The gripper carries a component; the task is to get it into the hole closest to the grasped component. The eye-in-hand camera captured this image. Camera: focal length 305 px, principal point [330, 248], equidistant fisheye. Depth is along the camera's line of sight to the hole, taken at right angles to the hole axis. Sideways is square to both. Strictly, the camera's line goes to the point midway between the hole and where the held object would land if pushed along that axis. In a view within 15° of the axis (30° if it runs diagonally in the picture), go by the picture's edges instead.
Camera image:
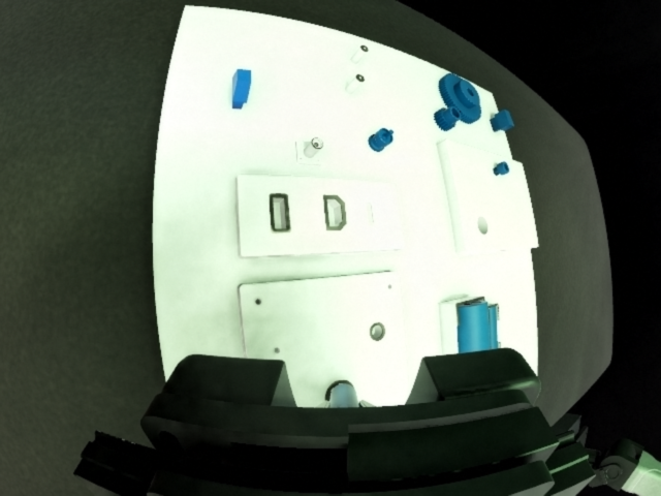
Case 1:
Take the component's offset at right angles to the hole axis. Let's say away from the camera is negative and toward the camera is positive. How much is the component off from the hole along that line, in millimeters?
+3.3 mm

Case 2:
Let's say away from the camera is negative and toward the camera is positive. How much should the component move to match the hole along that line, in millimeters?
-3.3 mm

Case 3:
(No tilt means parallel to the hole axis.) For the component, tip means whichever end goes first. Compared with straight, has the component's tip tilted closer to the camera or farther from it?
Farther from the camera.

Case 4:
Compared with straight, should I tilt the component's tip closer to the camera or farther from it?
Closer to the camera.

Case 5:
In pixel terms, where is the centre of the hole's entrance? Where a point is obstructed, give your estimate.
[340, 396]

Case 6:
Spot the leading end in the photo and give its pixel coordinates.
[343, 395]

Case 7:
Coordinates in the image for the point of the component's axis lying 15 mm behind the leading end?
[344, 402]

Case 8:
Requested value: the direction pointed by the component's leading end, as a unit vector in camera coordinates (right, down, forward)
[0.03, 0.20, 0.98]

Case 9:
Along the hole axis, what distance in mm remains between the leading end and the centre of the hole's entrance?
7.6 mm

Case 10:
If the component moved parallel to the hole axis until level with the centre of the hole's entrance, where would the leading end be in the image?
[338, 392]
